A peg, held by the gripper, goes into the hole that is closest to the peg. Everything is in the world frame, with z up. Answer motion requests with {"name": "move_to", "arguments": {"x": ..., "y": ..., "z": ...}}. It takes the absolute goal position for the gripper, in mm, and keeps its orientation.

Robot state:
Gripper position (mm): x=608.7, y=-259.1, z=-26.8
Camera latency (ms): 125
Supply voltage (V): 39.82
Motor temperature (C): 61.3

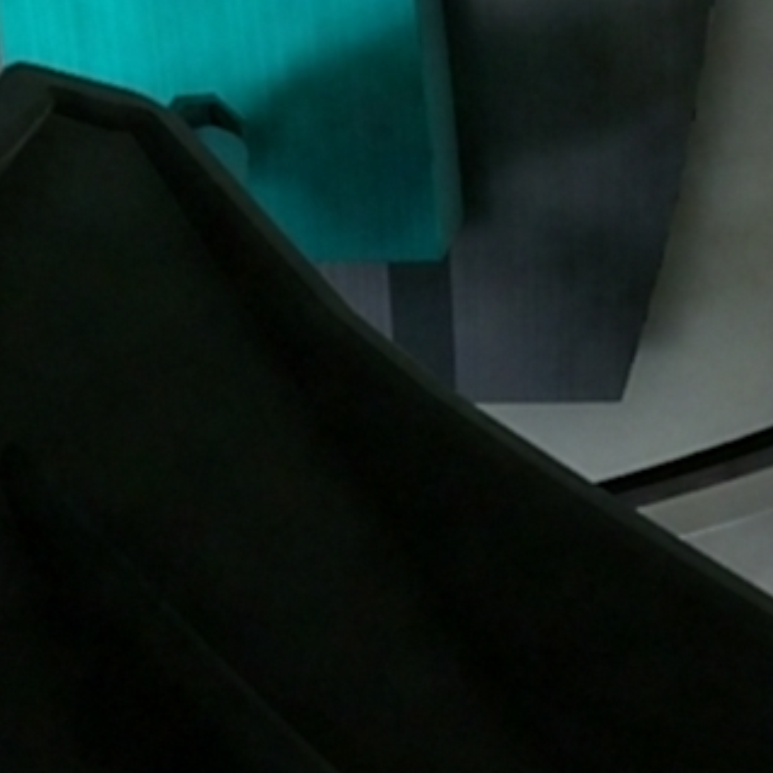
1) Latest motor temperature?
61.3 C
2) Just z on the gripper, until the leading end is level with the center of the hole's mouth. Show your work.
Now at x=608.7, y=-259.1, z=-26.8
Move by x=0.0, y=0.0, z=-0.6
x: 608.7 + 0.0 = 608.7
y: -259.1 + 0.0 = -259.1
z: -26.8 - 0.6 = -27.4
Answer: {"name": "move_to", "arguments": {"x": 608.7, "y": -259.1, "z": -27.4}}
